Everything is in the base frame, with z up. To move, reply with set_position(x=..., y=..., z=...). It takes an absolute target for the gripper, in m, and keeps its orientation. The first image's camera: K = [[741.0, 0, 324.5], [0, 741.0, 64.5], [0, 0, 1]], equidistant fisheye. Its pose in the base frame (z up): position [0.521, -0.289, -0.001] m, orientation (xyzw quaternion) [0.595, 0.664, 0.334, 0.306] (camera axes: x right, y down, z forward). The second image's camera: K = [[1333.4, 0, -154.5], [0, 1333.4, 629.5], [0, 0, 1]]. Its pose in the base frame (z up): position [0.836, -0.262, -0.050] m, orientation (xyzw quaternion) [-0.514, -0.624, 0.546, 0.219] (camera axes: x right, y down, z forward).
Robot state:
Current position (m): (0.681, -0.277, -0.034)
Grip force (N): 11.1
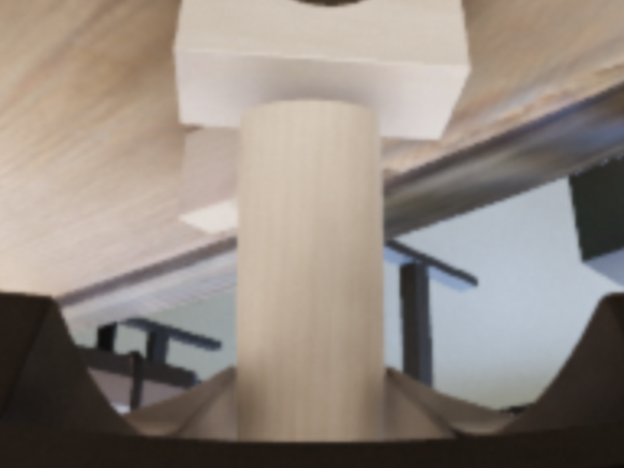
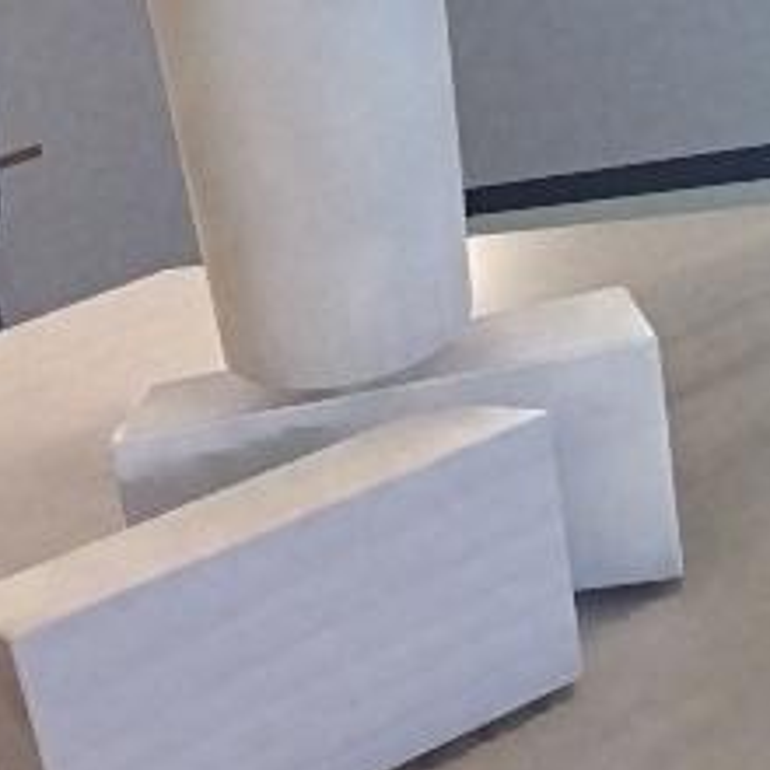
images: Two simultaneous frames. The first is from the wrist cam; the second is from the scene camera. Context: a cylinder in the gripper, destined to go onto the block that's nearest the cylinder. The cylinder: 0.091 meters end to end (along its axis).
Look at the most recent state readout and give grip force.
11.1 N
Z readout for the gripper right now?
-0.034 m
